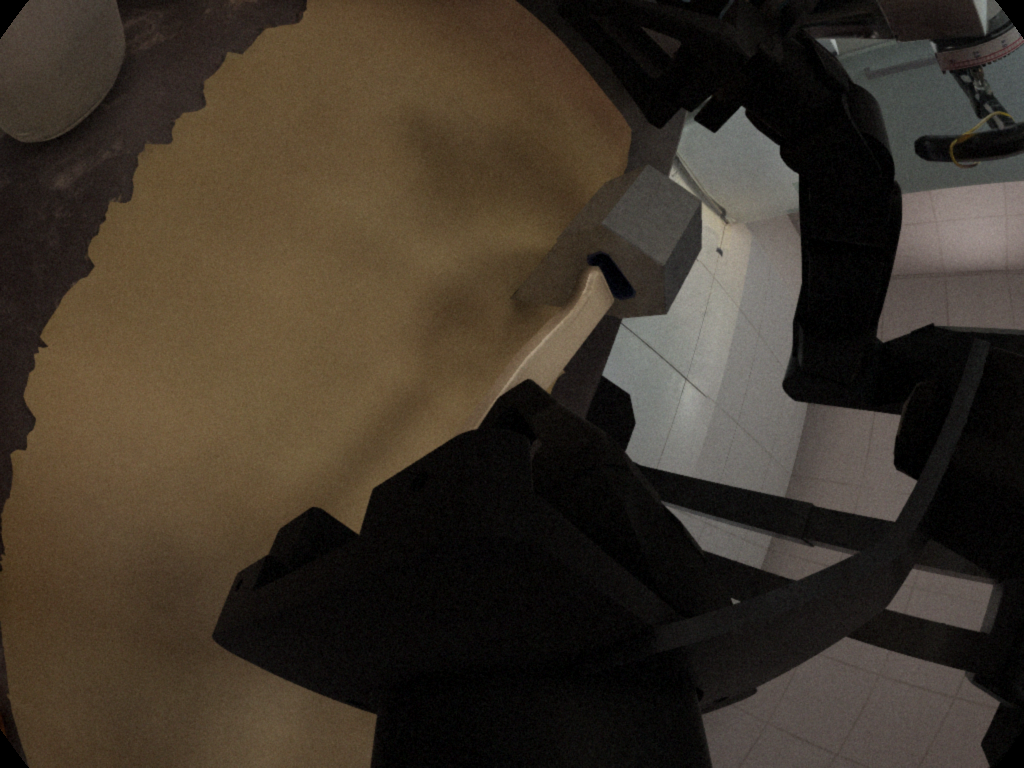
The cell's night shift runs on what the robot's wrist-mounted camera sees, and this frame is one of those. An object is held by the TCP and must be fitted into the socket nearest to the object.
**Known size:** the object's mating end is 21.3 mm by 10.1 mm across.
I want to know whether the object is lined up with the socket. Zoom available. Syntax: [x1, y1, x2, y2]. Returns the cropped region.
[460, 210, 700, 450]
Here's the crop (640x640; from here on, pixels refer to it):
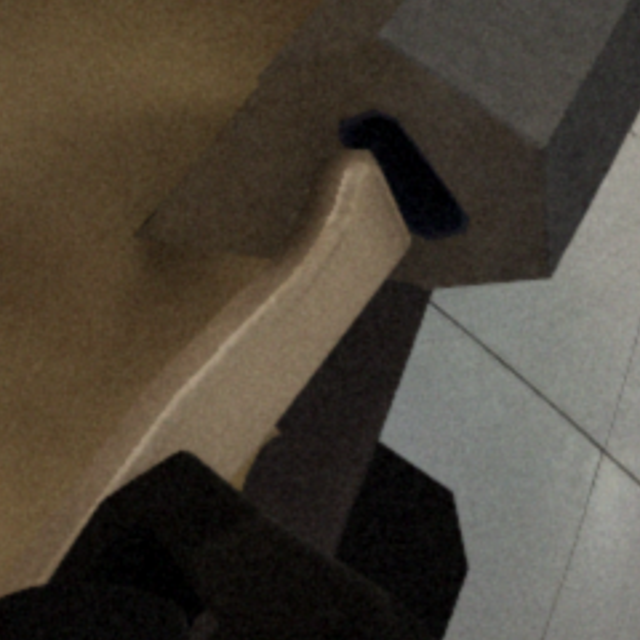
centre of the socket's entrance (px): (403, 177)
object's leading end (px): (377, 192)
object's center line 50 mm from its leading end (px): (182, 430)
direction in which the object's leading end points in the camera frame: [0.62, -0.75, 0.26]
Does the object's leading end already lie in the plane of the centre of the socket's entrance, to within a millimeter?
no
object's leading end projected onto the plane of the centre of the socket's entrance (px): (393, 169)
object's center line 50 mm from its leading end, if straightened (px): (202, 440)
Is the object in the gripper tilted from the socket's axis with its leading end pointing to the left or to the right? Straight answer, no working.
right
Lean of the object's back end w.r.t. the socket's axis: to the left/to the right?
left
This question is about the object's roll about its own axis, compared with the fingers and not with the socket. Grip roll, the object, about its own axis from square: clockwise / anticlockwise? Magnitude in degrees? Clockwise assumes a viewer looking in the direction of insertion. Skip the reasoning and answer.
clockwise, 15 degrees
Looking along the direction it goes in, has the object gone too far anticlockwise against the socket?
No
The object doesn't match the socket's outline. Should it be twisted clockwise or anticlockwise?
anticlockwise
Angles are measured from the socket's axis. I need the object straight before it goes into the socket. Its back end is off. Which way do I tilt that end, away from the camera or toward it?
Toward the camera.
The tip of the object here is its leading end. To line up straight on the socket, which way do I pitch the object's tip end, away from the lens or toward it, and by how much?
Away from the lens, 2°
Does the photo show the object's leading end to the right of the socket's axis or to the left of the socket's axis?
left
